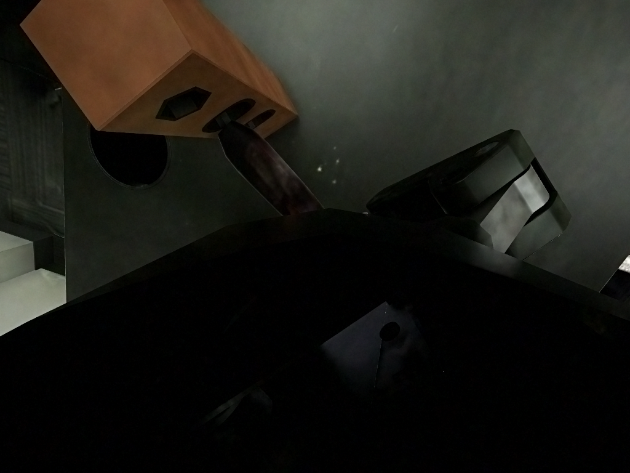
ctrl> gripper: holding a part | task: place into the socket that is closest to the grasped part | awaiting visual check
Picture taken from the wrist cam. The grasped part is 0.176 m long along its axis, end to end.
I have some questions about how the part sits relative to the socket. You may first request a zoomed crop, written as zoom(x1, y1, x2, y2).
zoom(110, 20, 350, 260)
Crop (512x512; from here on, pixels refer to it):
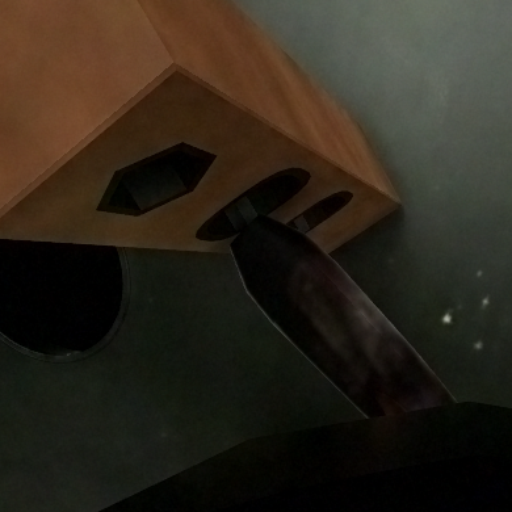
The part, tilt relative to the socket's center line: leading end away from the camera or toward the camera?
Toward
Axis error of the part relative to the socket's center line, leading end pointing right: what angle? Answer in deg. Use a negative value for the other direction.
-11
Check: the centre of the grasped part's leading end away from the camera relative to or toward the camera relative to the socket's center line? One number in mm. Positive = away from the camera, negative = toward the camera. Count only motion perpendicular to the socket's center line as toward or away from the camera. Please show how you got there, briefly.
Leading end at (245, 229), socket at (254, 206)
Gap along the axis ≈ 2.0 mm
Pushed straight in, it lands at (241, 221)
Its miss has a component of 6.3 px away from the camera
Scale that way ≈ 1.37 px/mm
Offset = 6.3 / 1.37 = 4.6 mm
Answer: 4.6
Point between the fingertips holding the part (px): (470, 471)
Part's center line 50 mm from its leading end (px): (385, 386)
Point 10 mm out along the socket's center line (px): (278, 247)
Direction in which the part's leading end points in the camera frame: [-0.62, -0.69, -0.37]
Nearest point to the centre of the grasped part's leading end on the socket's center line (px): (259, 214)
